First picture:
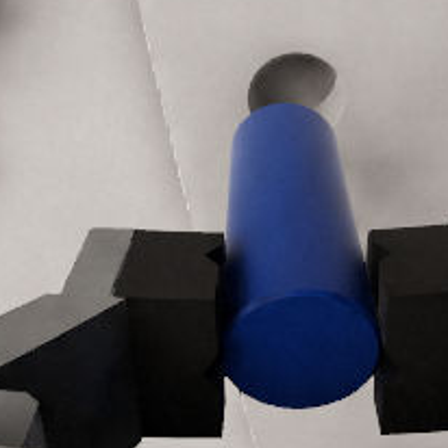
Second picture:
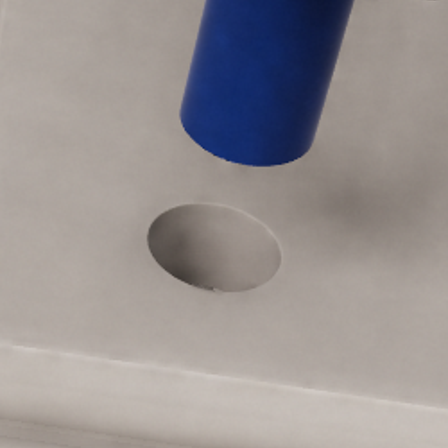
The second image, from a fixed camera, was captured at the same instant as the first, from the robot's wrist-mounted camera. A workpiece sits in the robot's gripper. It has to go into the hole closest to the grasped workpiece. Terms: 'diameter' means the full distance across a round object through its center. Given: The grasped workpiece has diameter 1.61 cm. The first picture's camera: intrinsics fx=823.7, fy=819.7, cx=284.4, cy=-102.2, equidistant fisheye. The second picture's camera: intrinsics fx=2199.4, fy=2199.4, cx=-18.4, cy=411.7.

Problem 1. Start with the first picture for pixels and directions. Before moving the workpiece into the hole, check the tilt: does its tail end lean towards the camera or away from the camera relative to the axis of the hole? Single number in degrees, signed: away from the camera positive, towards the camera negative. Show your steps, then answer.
If it were straight, the workpiece would be seen about 25° from end-on
It's seen about 25° from end-on
Its tail end leans 25 - 25 = 0°
Final answer: 0

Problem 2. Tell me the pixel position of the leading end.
(284, 150)

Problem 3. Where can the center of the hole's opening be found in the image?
(296, 98)

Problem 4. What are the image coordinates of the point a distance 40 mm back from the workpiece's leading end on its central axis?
(297, 304)

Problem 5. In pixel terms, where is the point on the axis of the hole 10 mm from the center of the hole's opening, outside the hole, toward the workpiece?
(299, 120)

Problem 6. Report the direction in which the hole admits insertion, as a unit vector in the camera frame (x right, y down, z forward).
[-0.04, -0.13, 0.99]

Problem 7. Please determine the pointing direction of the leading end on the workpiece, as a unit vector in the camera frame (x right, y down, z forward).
[-0.04, -0.13, 0.99]

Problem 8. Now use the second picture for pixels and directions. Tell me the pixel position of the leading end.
(246, 126)

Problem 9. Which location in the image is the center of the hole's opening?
(214, 245)

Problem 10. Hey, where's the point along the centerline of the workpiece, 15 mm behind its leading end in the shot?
(273, 20)

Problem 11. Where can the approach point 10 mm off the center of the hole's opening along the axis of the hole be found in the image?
(230, 183)

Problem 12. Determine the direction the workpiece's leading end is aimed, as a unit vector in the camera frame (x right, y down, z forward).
[-0.12, 0.70, 0.70]

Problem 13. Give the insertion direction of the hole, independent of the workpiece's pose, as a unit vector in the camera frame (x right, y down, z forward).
[-0.11, 0.71, 0.70]

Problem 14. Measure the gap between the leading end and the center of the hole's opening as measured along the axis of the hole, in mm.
21.0 mm

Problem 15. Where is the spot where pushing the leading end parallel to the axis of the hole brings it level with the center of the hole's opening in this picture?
(213, 260)

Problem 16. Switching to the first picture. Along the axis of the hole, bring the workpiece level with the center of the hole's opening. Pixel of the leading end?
(279, 100)
